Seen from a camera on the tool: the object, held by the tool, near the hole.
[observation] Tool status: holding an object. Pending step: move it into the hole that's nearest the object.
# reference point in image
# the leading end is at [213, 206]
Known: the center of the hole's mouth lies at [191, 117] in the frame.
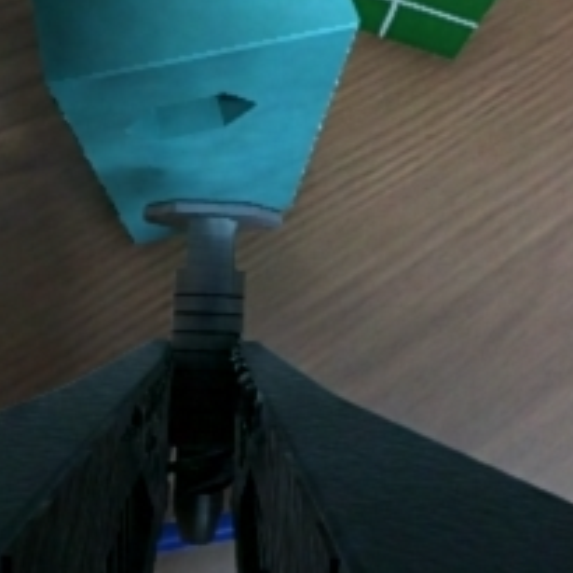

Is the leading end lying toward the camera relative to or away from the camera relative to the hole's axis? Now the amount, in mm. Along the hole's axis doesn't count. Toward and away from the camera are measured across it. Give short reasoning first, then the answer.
Leading end at [213, 206], hole at [191, 117]
Gap along the axis ≈ 19.8 mm
Pushed straight in, it lands at [186, 97]
Its miss has a component of 21.3 px toward the camera
Scale that way ≈ 2.63 px/mm
Offset = 21.3 / 2.63 = 8.1 mm
So: 8.1 mm toward
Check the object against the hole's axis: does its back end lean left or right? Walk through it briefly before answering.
Leading end at [213, 206]
30 mm back along its center line: [203, 412]
If it were straight, that would be at [263, 406]
The difference has a component of 61.1 px left
At about 7.14 px/mm, that's 61.1 / 7.14 = 8.6 mm
Its back end leans asin(8.6 / 30) = 17° that way, so its leading end points right
So: Left
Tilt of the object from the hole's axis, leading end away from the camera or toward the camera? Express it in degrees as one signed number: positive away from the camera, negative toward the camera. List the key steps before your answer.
If it were straight, the object would be seen about 73° from end-on
It's seen about 78° from end-on
Its back end leans 78 - 73 = 5° away from the camera, so its leading end points toward the camera
So: -5
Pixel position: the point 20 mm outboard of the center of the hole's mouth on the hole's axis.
[217, 221]
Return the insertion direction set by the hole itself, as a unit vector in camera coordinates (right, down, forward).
[-0.25, -0.91, 0.33]
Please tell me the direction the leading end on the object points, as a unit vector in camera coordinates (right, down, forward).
[0.03, -0.96, 0.27]
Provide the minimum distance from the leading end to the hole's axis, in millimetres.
8.1
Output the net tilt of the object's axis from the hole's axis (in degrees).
17
